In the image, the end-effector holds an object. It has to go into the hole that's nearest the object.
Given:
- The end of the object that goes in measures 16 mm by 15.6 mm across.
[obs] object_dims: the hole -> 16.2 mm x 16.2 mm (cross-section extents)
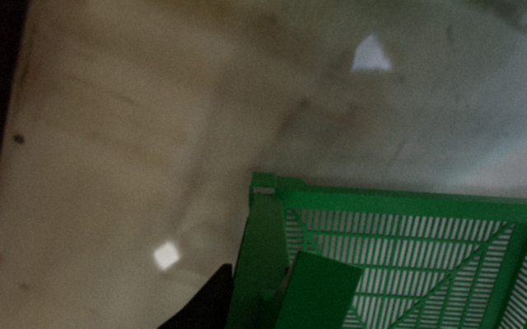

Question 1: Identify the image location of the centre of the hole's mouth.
[262, 198]
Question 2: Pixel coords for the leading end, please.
[265, 205]
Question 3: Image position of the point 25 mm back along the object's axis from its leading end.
[264, 215]
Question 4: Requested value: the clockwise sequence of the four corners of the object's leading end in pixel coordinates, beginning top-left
[257, 191], [279, 198], [272, 219], [251, 212]
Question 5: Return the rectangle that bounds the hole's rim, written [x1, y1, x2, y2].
[250, 186, 275, 209]
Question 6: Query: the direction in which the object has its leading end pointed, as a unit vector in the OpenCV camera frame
[0.02, -0.13, 0.99]
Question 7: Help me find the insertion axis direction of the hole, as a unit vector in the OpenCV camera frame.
[0.03, -0.32, 0.95]
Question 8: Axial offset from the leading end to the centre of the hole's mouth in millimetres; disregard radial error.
2.0 mm
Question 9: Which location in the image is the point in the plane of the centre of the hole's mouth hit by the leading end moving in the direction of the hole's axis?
[265, 203]
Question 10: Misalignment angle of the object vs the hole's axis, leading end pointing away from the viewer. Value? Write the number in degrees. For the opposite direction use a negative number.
11
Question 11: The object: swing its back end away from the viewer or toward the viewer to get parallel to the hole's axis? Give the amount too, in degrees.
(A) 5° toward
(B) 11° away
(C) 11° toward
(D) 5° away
B
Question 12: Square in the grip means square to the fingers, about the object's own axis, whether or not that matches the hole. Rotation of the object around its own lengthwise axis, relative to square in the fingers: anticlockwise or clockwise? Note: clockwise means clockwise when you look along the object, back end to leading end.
clockwise
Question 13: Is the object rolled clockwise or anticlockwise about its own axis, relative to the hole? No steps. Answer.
clockwise
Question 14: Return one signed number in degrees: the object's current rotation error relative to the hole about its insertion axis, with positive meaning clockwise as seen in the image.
14
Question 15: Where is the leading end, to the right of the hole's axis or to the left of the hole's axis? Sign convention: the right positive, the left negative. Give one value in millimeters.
2.1
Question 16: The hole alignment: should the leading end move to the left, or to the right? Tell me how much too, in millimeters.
left, 2.1 mm
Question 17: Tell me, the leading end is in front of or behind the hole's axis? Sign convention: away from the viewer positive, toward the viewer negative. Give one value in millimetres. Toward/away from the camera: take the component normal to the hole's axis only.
4.4
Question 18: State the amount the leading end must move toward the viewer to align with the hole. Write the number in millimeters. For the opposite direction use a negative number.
4.4
